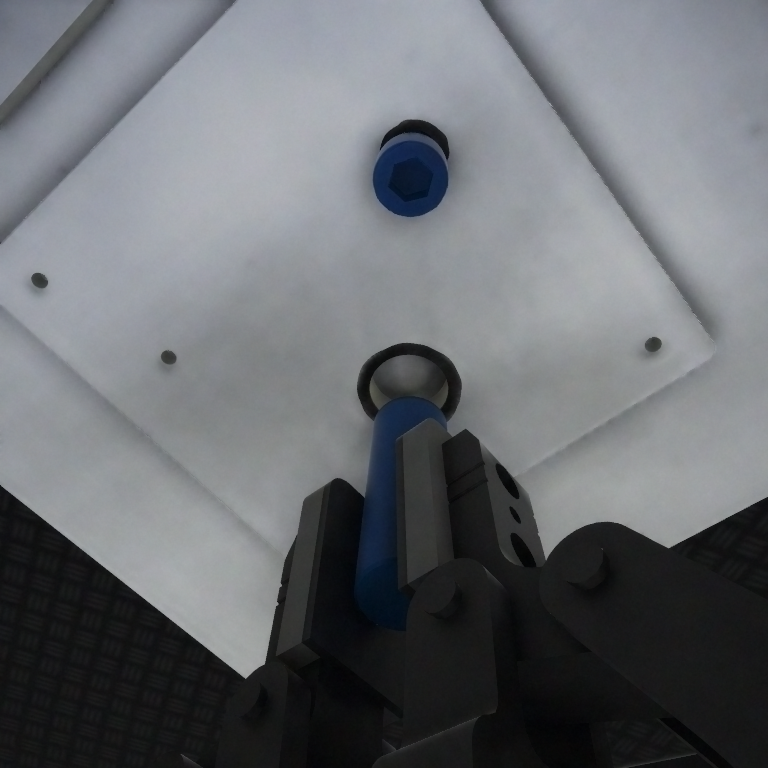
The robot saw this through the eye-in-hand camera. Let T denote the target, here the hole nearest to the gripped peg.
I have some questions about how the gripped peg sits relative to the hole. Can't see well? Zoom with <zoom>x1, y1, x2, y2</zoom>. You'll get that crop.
<zoom>340, 320, 510, 490</zoom>
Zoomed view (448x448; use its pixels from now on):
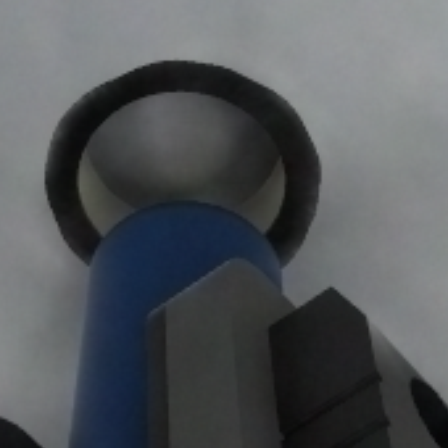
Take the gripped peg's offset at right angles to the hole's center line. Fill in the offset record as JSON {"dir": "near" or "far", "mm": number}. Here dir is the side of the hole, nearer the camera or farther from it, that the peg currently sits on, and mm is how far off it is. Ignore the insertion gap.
{"dir": "far", "mm": 5}
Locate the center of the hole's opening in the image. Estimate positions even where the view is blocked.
[181, 184]
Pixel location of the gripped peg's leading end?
[185, 281]
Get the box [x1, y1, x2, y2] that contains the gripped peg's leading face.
[89, 198, 282, 361]
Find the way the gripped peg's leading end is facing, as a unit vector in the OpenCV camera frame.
[0.05, -0.48, 0.87]
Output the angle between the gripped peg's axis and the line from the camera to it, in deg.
32
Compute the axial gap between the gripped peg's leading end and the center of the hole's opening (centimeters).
0.7
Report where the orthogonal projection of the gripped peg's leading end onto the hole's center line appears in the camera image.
[179, 228]
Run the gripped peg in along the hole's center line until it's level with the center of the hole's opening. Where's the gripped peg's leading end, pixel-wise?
[186, 236]
